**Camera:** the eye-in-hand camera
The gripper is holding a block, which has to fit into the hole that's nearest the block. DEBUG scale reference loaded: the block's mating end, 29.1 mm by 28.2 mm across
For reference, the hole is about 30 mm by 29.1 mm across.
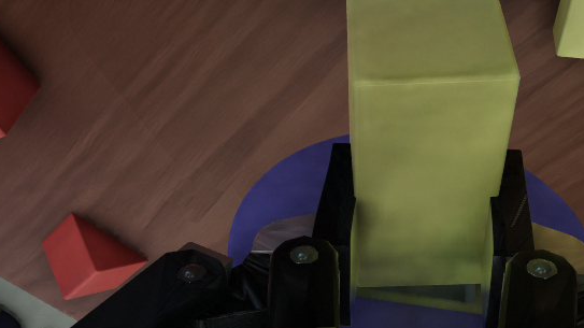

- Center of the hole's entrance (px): (413, 246)
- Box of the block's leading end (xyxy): [350, 187, 483, 289]
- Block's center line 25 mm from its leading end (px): (418, 162)
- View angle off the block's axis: 38.5°
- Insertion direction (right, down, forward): [-0.04, 0.72, 0.69]
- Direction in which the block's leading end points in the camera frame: [0.05, 0.66, 0.75]
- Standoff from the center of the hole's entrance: 3 mm
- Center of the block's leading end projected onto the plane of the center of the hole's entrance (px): (411, 246)
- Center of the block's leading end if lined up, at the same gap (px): (415, 236)
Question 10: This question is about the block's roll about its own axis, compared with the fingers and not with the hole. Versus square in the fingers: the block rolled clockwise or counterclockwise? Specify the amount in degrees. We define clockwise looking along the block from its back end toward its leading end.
7.6° counterclockwise
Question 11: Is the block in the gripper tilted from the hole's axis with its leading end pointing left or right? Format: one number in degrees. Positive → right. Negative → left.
4.0
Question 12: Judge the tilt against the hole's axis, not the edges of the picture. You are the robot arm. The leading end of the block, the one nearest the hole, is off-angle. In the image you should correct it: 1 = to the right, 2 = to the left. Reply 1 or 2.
2
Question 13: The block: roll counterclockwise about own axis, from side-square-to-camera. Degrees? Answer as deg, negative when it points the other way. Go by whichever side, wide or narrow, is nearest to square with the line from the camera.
8.3
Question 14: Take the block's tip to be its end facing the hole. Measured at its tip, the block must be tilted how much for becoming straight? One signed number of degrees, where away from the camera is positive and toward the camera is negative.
-5.7°
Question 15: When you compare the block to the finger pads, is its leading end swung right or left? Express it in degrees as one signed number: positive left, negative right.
0.8
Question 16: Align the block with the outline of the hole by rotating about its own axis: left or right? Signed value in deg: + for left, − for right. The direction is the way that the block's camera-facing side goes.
8.7
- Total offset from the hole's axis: 0 mm
